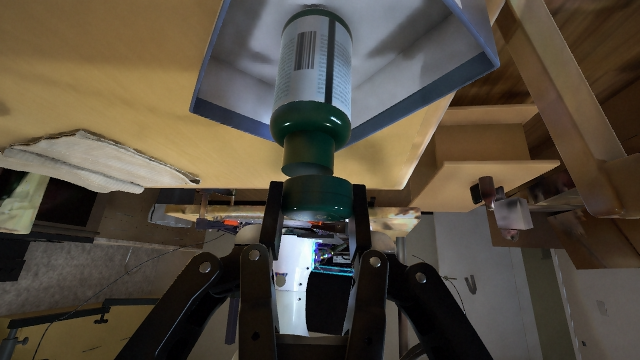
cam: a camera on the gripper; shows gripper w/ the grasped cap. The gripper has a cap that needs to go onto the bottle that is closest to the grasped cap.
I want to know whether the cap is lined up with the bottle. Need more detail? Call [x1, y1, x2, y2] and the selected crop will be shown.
[230, 110, 380, 260]
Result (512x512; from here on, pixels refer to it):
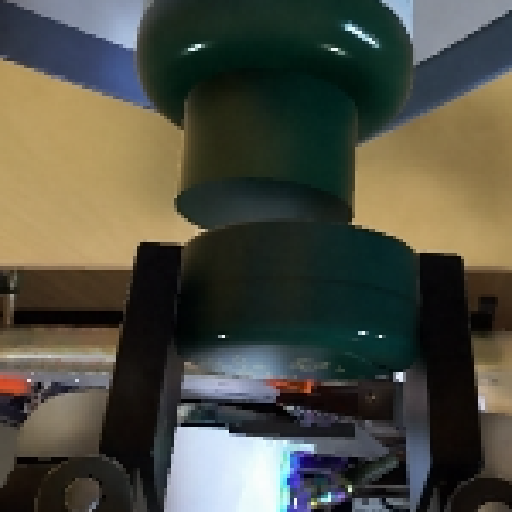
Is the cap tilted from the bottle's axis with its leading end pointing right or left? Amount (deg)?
Left, 1°
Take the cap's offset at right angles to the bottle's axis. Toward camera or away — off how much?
3 mm toward the camera.
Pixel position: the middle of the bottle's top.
(264, 213)
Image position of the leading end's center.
(300, 257)
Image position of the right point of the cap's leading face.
(418, 262)
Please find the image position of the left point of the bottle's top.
(174, 206)
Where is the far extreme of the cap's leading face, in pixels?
(296, 286)
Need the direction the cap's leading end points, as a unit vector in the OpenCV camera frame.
[0.03, -0.95, 0.31]
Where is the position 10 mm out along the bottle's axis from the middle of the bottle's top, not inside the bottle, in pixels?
(260, 268)
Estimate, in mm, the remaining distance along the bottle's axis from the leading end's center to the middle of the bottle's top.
9 mm
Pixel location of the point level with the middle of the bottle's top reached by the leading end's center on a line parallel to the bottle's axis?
(303, 209)
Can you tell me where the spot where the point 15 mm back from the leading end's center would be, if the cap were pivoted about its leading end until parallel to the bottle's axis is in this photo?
(295, 345)
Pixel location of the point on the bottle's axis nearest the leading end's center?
(260, 260)
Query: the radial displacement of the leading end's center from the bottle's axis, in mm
7 mm
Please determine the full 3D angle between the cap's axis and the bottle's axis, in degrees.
1°
